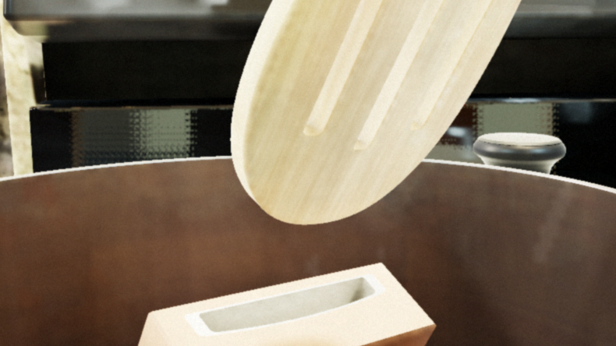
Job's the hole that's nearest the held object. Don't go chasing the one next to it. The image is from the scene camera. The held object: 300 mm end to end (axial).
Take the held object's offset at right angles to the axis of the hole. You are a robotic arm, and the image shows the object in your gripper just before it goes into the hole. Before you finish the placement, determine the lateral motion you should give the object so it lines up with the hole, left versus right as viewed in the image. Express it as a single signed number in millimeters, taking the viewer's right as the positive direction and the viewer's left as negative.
+3.8 mm
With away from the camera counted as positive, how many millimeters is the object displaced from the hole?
2.8 mm
